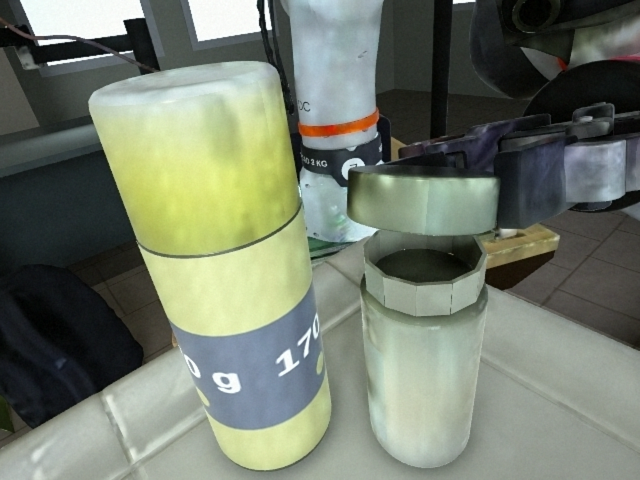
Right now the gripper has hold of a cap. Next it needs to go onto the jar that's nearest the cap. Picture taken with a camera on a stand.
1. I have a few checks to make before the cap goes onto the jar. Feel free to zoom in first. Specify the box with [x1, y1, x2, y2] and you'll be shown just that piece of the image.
[350, 130, 560, 340]
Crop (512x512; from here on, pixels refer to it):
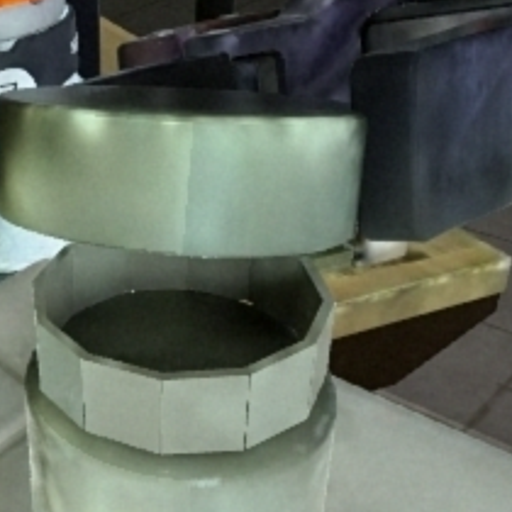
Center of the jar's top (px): (175, 289)
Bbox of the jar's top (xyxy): [32, 220, 331, 379]
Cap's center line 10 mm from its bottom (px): (172, 134)
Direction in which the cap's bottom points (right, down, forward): [-0.02, 0.97, 0.26]
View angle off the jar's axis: 57°
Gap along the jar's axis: 12.1 mm
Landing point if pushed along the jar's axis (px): (164, 296)
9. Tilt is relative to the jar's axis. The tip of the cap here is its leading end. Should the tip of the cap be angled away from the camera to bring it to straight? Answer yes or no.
yes
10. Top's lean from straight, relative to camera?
18° away from the camera.
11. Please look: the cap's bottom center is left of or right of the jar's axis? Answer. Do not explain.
Left
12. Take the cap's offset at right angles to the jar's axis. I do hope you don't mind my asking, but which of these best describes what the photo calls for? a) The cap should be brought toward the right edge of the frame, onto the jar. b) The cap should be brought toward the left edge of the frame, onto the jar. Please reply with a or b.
a
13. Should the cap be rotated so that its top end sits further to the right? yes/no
no
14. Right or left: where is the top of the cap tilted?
right
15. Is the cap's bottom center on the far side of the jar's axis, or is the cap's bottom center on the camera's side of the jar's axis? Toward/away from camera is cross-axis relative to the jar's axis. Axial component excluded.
Camera's side
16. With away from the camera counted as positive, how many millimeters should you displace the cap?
1.8 mm
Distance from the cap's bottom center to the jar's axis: 2.3 mm
